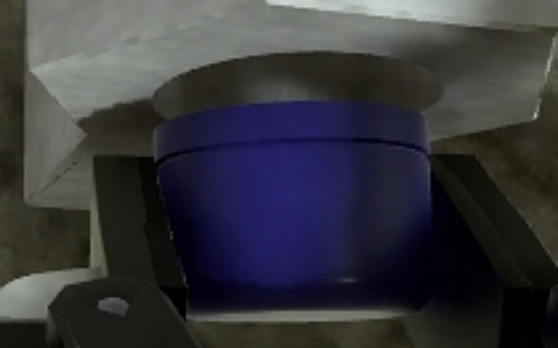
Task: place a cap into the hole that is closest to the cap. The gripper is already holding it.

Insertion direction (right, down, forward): [0.01, -0.96, 0.28]
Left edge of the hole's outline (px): [152, 105]
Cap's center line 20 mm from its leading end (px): [295, 299]
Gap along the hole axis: 3.1 mm
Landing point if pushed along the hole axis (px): [286, 103]
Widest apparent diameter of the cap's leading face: 273 px
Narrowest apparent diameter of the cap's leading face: 50 px
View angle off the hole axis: 73°
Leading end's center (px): [288, 128]
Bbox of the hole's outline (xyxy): [152, 51, 444, 137]
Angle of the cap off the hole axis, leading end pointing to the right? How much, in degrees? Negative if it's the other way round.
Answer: 0
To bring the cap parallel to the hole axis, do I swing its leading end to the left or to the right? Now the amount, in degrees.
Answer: 0°
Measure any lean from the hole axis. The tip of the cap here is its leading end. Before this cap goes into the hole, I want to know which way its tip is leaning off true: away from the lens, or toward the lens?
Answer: Toward the lens
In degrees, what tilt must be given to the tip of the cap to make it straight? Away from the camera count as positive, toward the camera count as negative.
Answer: +5°
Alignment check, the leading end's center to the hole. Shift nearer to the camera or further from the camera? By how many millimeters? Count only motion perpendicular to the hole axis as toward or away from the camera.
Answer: Nearer, 1.9 mm
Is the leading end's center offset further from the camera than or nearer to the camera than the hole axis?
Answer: Further
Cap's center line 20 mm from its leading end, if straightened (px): [295, 297]
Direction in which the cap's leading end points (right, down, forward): [-0.01, -0.98, 0.19]
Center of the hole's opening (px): [295, 98]
